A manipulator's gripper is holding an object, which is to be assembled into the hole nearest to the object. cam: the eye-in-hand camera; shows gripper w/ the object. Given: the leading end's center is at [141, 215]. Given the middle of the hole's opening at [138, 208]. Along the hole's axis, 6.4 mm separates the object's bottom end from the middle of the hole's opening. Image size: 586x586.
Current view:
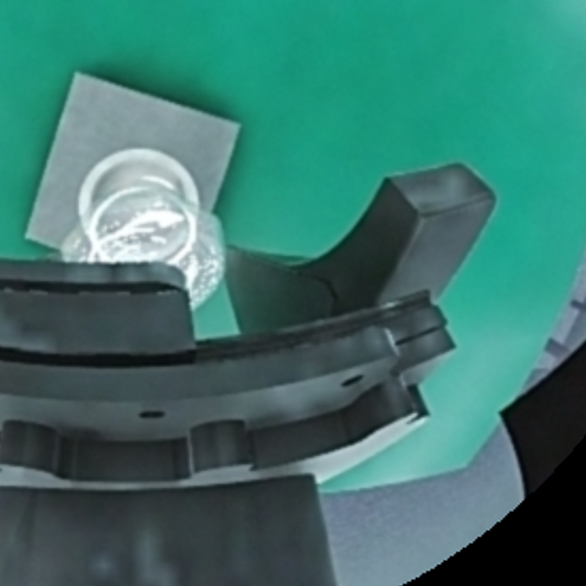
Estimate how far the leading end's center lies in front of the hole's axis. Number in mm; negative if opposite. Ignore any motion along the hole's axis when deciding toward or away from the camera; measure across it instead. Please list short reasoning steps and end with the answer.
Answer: Leading end at [141, 215], hole at [138, 208]
Gap along the axis ≈ 6.4 mm
Pushed straight in, it lands at [141, 212]
Its miss has a component of 4.3 px away from the viewer
Scale that way ≈ 1.97 px/mm
Offset = 4.3 / 1.97 = 2.2 mm
Answer: -2.2

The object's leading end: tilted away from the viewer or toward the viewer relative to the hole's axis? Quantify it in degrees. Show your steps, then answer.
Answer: Leading end at [141, 215]
30 mm back along its center line: [144, 254]
If it were straight, that would be at [143, 235]
The difference has a component of 20.2 px away from the viewer
At about 2.29 px/mm, that's 20.2 / 2.29 = 8.8 mm
Its rear end leans asin(8.8 / 30) = 17° that way, so its leading end points toward the viewer
Answer: 17° toward
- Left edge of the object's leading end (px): [97, 217]
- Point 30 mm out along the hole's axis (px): [139, 226]
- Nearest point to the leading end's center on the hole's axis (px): [139, 211]
